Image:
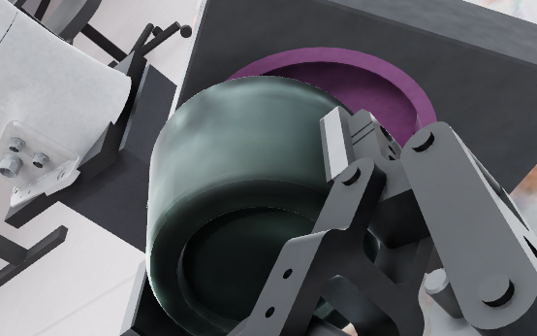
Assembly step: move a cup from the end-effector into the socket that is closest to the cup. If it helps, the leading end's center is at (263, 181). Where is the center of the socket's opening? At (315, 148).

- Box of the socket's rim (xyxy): [210, 61, 422, 217]
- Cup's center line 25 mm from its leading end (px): (262, 224)
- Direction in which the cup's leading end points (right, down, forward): [0.02, -0.55, 0.84]
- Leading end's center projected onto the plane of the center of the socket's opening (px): (265, 130)
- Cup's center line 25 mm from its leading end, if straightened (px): (261, 238)
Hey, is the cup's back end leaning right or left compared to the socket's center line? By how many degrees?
1.5 degrees right
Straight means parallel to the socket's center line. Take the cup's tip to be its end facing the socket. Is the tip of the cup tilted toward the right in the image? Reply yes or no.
no
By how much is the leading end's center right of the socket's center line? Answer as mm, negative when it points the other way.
-19
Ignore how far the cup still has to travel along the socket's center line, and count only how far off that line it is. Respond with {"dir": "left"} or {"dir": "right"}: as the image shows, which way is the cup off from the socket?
{"dir": "left"}
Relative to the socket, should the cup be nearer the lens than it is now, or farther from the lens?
Farther
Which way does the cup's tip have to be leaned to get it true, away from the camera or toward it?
Toward
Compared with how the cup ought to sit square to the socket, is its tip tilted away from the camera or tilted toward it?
Away from the camera
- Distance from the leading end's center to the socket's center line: 21 mm
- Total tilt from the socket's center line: 13.8 degrees
